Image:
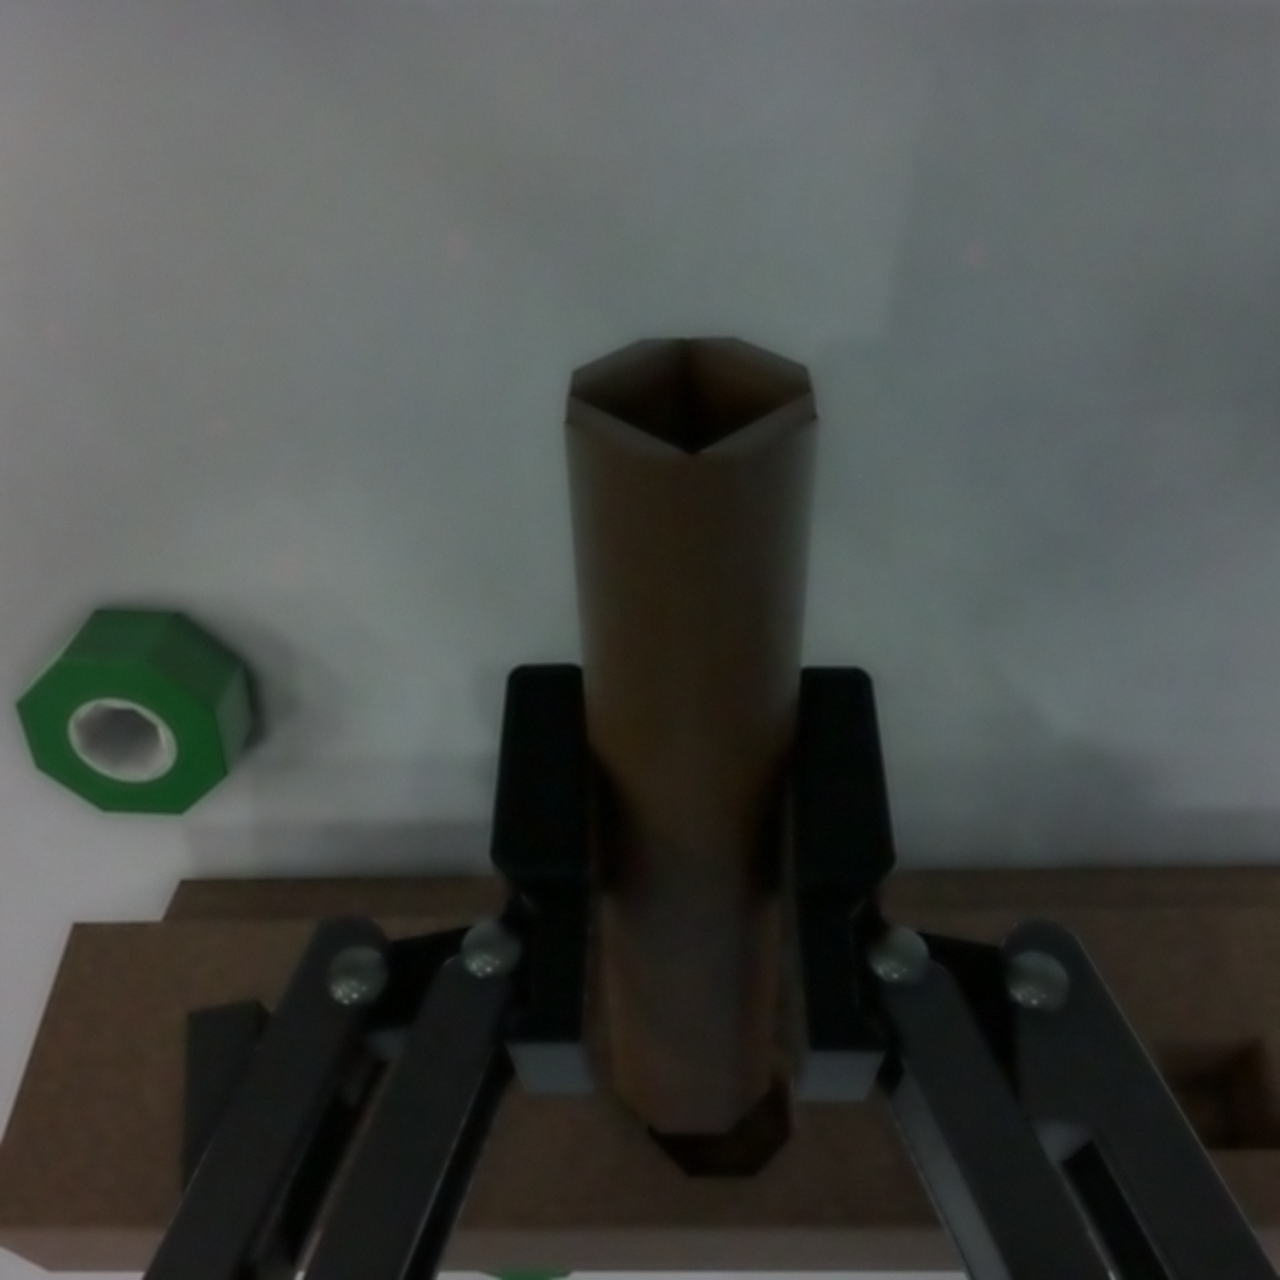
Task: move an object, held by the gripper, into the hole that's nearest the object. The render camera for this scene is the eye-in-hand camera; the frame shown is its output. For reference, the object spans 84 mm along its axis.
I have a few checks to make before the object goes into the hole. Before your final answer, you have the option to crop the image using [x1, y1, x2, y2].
[350, 640, 990, 1280]
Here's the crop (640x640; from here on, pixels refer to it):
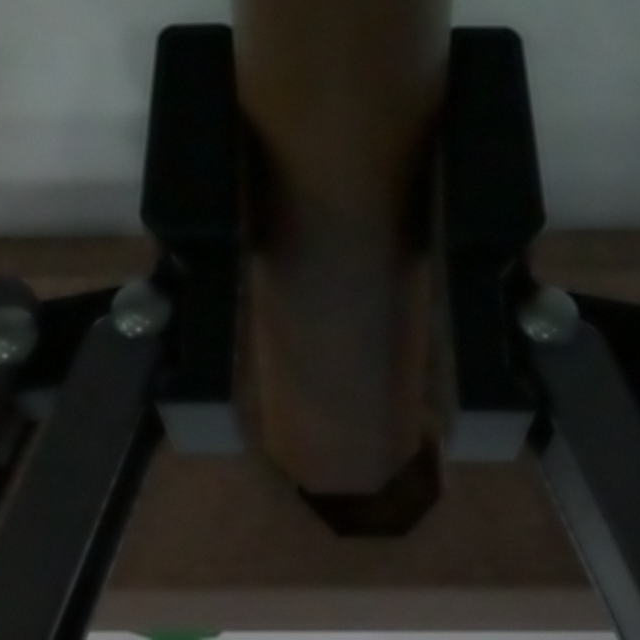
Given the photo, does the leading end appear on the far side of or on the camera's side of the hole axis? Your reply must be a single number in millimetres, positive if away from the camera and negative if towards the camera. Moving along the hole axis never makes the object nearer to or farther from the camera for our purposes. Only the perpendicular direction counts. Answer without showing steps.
1.8
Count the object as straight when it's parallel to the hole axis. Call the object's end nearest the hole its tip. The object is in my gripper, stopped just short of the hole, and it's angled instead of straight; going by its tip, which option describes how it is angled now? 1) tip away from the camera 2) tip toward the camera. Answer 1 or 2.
2
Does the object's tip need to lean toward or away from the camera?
It needs to lean away from the camera.
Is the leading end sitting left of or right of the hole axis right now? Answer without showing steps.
Left
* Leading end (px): [341, 422]
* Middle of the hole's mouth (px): [369, 455]
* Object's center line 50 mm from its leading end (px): [340, 105]
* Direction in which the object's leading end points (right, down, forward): [0.03, 0.77, 0.64]
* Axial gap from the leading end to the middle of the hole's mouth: 5.4 mm
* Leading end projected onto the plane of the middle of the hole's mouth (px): [341, 439]
